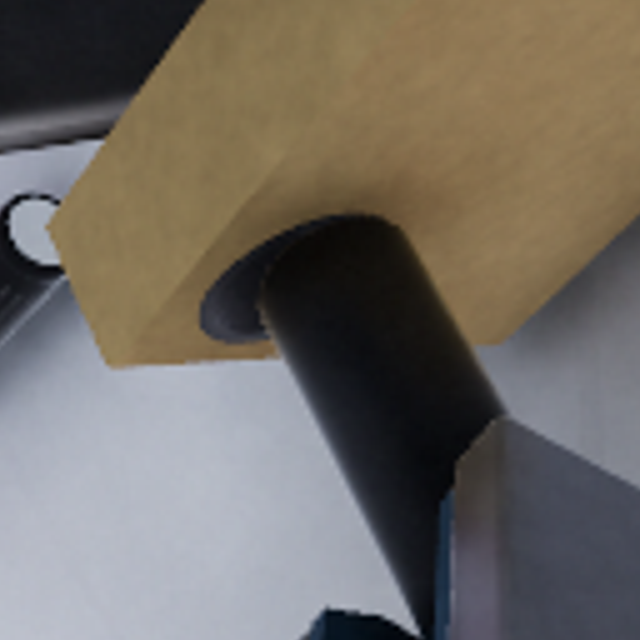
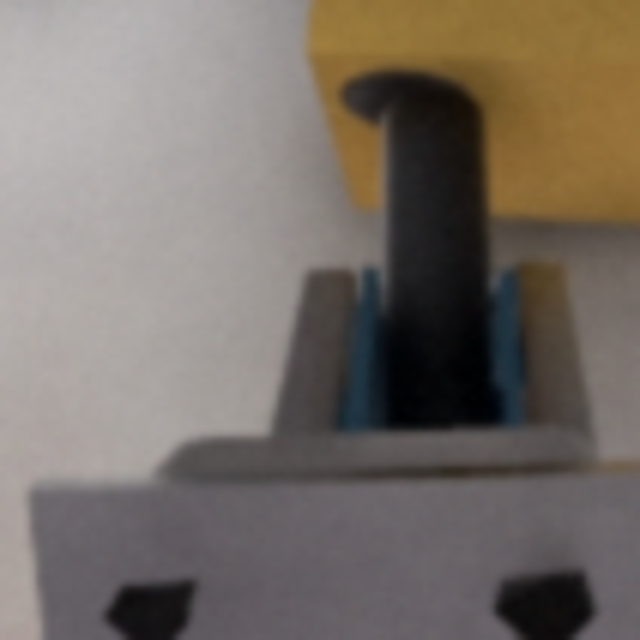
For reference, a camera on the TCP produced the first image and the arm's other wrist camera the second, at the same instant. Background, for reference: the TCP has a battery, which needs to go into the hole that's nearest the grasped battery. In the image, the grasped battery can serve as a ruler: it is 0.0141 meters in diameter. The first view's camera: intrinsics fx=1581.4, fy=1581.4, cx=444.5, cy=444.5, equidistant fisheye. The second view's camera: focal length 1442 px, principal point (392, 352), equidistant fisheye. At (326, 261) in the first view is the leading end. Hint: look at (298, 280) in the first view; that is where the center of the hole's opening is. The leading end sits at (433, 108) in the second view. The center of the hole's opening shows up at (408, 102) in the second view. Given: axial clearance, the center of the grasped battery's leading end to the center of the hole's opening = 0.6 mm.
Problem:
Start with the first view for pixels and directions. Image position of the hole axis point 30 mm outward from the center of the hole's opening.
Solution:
(454, 581)

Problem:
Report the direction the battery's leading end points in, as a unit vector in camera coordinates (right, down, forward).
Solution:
[-0.42, -0.78, 0.46]

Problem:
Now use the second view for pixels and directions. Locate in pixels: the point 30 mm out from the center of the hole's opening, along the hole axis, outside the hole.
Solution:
(387, 306)

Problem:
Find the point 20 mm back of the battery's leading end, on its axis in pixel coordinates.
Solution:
(436, 234)

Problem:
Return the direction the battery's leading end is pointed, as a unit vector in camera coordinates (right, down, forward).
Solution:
[-0.01, -0.91, 0.42]

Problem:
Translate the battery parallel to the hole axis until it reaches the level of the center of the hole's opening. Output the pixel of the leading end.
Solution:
(433, 104)

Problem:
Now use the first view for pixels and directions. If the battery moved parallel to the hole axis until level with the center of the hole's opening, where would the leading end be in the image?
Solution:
(324, 256)

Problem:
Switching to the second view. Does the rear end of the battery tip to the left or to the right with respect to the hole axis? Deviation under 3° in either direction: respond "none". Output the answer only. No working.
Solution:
Right

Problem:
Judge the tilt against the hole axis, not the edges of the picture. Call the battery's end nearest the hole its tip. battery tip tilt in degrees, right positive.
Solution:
-5

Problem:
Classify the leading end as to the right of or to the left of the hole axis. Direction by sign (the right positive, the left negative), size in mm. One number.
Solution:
3.5

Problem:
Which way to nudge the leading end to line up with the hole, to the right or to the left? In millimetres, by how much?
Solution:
Left, 3.5 mm

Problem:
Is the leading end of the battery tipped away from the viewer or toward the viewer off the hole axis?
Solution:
Away

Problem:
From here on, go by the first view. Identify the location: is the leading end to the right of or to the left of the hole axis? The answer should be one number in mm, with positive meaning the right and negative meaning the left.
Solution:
2.9

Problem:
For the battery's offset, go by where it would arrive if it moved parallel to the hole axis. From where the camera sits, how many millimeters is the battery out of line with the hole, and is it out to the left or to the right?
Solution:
2.9 mm, to the right
